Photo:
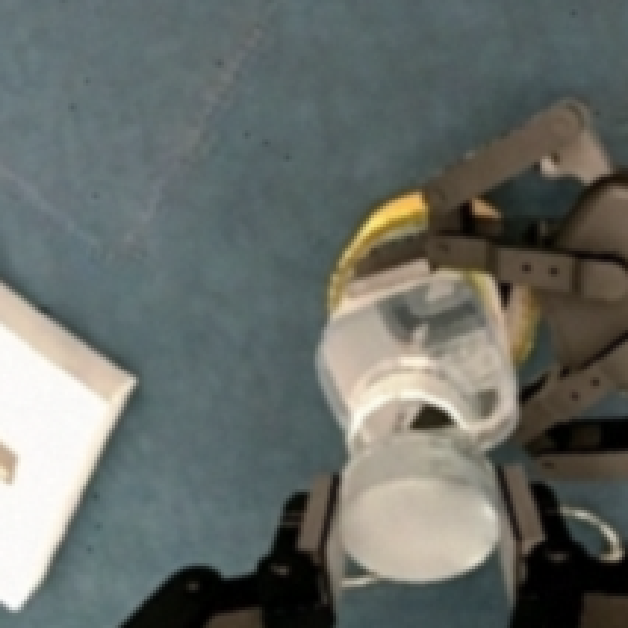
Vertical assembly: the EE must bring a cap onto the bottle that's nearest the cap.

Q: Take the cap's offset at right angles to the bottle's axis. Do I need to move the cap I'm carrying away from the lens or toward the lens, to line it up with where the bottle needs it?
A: I need to move it toward the lens.

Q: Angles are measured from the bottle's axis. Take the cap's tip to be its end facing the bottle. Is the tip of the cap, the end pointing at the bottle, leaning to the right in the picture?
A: No

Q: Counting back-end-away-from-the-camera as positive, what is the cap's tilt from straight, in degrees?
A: 13.6 degrees

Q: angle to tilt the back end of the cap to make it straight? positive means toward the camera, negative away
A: +13.6°

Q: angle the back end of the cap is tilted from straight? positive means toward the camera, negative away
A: -13.6°

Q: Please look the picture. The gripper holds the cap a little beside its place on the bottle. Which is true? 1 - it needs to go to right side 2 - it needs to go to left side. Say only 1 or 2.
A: 2
